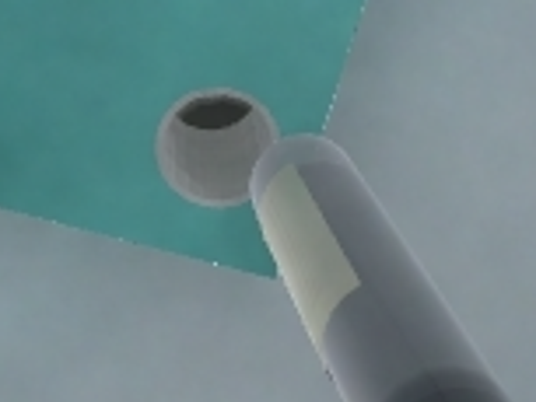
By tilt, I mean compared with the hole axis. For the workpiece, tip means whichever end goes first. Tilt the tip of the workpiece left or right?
Right
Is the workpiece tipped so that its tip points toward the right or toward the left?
Its tip points toward the left.
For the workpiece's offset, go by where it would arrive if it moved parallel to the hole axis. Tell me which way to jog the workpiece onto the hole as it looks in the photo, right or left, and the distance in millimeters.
Left, 6.7 millimeters
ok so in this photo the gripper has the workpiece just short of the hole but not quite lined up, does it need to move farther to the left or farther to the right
farther to the left
